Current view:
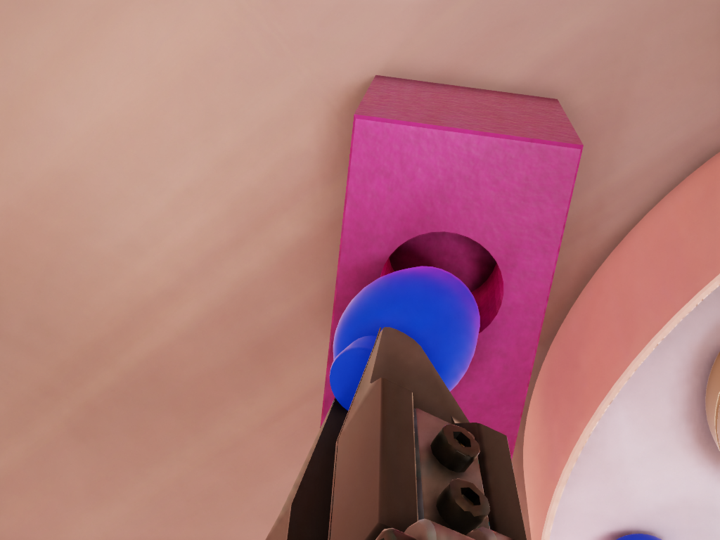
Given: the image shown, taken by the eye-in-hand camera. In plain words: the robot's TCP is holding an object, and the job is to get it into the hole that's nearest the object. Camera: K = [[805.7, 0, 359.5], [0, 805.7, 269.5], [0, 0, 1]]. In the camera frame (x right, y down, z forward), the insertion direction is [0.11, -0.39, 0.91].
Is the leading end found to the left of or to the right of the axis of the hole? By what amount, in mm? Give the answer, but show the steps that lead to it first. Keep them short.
Leading end at (429, 315), hole at (440, 289)
Gap along the axis ≈ 5.0 mm
Pushed straight in, it lands at (430, 306)
Its miss has a component of 9.5 px left
Scale that way ≈ 4.45 px/mm
Offset = 9.5 / 4.45 = 2.1 mm
Answer: 2.1 mm left
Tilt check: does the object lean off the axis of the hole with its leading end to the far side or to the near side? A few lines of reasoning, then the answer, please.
Leading end at (429, 315)
10 mm back along its center line: (415, 329)
If it were straight, that would be at (428, 337)
The difference has a component of 5.4 px to the near side
At about 4.23 px/mm, that's 5.4 / 4.23 = 1.3 mm
Its rear end leans asin(1.3 / 10) = 7° that way, so its leading end points to the far side
Answer: Far side
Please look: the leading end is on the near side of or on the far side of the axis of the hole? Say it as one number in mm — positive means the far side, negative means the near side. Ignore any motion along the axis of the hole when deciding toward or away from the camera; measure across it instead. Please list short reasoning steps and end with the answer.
Leading end at (429, 315), hole at (440, 289)
Gap along the axis ≈ 5.0 mm
Pushed straight in, it lands at (430, 306)
Its miss has a component of 17.0 px to the far side
Scale that way ≈ 4.02 px/mm
Offset = 17.0 / 4.02 = 4.2 mm
Answer: 4.2
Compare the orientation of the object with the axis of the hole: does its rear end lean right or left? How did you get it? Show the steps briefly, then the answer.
Leading end at (429, 315)
10 mm back along its center line: (415, 329)
If it were straight, that would be at (428, 337)
The difference has a component of 12.7 px left
At about 4.78 px/mm, that's 12.7 / 4.78 = 2.7 mm
Its rear end leans asin(2.7 / 10) = 16° that way, so its leading end points right
Answer: Left
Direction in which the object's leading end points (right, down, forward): [0.37, -0.24, 0.90]
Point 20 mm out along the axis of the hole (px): (438, 330)
